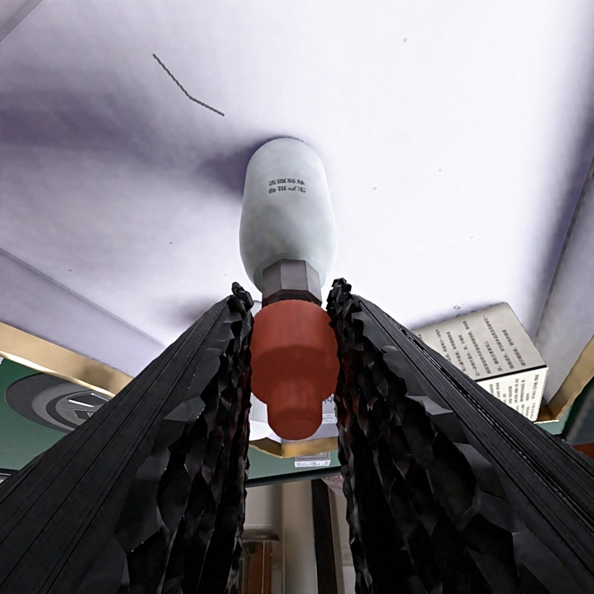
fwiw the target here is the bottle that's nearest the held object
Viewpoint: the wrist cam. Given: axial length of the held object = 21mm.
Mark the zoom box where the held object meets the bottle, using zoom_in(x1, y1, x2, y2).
zoom_in(170, 250, 410, 490)
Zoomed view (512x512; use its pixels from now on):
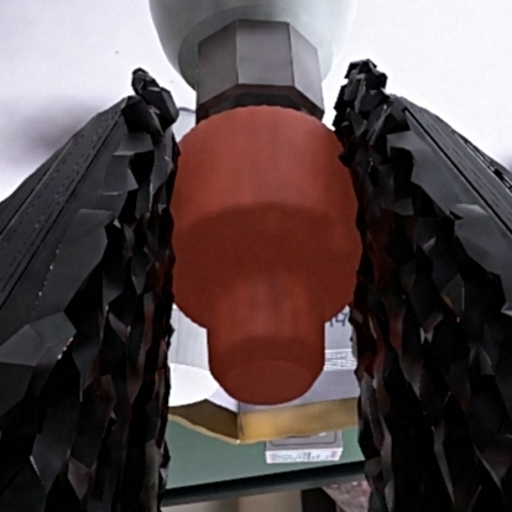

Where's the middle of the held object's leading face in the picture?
(259, 178)

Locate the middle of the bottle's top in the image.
(258, 125)

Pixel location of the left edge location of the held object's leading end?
(164, 182)

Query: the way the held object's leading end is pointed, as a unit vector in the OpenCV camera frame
[-0.04, -0.62, 0.79]

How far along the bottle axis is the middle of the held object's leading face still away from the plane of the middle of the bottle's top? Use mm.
6 mm

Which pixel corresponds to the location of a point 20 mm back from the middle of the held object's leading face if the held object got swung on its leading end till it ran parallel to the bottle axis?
(265, 392)

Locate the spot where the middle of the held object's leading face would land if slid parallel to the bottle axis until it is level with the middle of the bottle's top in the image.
(258, 127)

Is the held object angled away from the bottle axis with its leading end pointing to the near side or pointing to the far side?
far side
